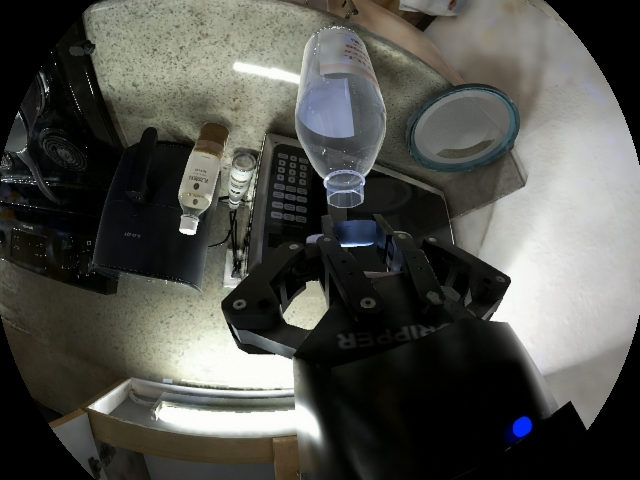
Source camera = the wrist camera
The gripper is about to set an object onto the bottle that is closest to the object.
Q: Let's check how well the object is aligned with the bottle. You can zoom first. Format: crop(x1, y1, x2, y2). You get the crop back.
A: crop(300, 170, 400, 270)
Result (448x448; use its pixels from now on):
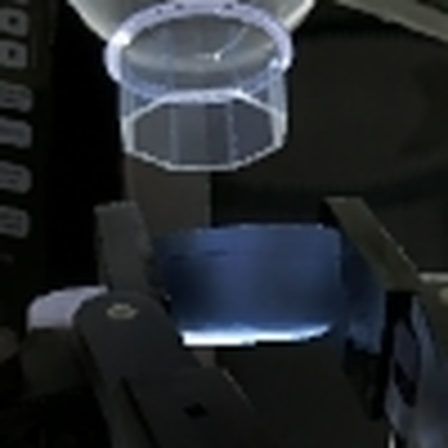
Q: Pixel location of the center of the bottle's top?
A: (204, 134)
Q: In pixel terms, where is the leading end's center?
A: (237, 237)
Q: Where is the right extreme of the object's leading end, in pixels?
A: (337, 231)
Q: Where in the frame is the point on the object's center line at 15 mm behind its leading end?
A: (243, 331)
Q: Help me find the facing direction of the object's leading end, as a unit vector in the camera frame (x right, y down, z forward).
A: [-0.05, -1.00, 0.06]
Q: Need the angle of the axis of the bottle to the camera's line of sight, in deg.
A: 61.8 degrees
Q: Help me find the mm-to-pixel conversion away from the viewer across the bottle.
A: 3.0
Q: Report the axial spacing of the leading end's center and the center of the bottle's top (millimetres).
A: 13 mm
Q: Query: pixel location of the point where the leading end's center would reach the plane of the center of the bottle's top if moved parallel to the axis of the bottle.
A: (233, 165)
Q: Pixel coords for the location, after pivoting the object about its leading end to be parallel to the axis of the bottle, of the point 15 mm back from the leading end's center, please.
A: (240, 327)
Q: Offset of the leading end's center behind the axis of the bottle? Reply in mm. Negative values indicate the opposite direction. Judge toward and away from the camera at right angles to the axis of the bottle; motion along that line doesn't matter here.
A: 11
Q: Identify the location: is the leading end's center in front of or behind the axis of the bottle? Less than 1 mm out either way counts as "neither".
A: behind
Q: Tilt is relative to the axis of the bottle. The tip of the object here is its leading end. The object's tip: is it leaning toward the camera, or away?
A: toward
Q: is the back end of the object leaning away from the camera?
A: yes
